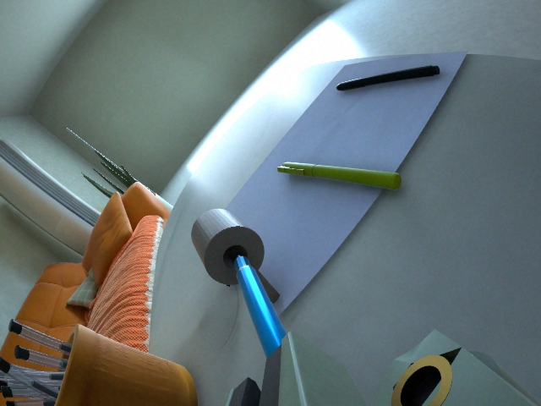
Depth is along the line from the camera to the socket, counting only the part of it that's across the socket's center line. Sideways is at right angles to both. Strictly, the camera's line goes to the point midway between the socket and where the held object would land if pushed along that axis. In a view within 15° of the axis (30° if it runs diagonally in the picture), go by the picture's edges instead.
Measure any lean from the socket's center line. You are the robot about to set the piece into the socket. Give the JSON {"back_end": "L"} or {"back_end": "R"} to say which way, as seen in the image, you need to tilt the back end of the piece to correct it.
{"back_end": "R"}
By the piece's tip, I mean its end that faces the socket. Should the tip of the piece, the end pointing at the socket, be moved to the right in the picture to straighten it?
No
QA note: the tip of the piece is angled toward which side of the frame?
Right
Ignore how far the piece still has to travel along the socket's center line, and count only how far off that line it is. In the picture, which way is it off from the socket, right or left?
right
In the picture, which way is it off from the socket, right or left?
right
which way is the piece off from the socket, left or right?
right
